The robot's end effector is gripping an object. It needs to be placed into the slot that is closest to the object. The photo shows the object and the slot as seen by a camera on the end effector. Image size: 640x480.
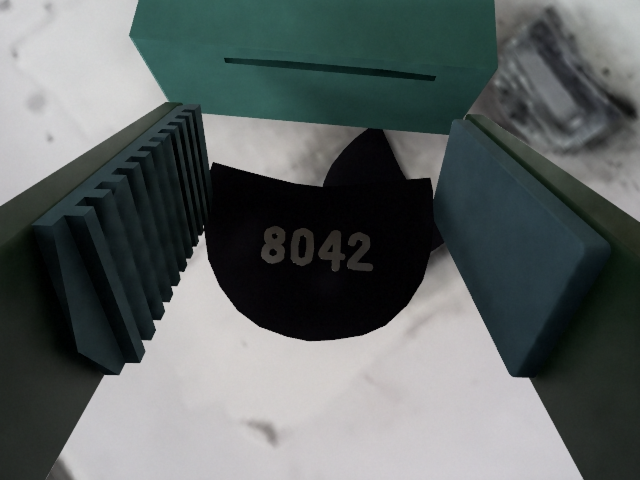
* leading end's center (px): (322, 169)
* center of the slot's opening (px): (330, 68)
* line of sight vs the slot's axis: 49°
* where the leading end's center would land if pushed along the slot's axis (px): (330, 73)
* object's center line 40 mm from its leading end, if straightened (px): (306, 340)

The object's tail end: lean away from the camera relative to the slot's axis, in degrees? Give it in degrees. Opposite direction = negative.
-1

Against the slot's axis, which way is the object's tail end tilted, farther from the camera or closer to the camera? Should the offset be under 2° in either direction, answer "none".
none

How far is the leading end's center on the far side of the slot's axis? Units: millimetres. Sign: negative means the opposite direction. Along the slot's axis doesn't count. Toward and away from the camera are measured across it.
1.9

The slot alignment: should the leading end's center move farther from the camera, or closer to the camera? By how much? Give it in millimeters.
closer, 1.9 mm
